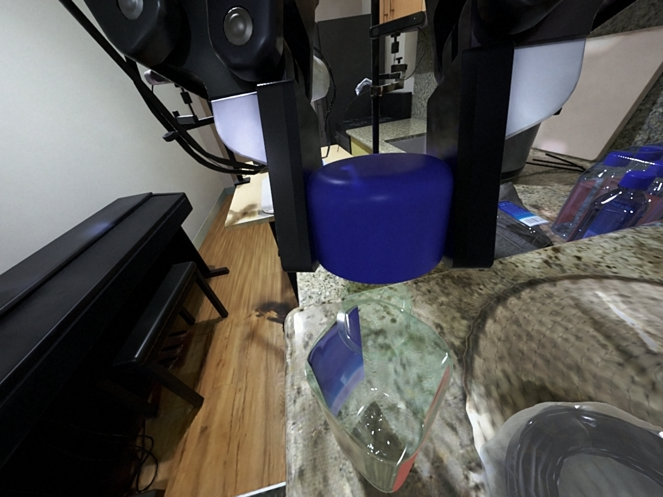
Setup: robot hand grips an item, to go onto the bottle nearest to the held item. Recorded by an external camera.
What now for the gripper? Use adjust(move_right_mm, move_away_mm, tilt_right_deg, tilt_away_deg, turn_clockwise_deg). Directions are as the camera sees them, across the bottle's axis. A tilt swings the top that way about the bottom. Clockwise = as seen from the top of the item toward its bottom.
adjust(-0.3, 7.3, 0, -6, 0)

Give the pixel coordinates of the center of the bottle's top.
[375, 296]

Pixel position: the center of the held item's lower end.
[375, 244]

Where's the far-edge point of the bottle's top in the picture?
[375, 272]

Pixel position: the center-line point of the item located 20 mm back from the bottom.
[374, 163]

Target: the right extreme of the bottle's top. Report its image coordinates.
[412, 297]

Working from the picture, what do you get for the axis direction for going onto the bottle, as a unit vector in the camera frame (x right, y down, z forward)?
[0.13, 0.79, 0.60]

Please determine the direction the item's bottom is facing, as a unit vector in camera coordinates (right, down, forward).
[0.12, 0.85, 0.52]

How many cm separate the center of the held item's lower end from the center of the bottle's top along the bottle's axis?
2.94 cm

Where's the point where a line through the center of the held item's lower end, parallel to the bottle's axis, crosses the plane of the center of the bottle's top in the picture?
[376, 313]

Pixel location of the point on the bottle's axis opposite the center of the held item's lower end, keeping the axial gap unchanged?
[374, 229]
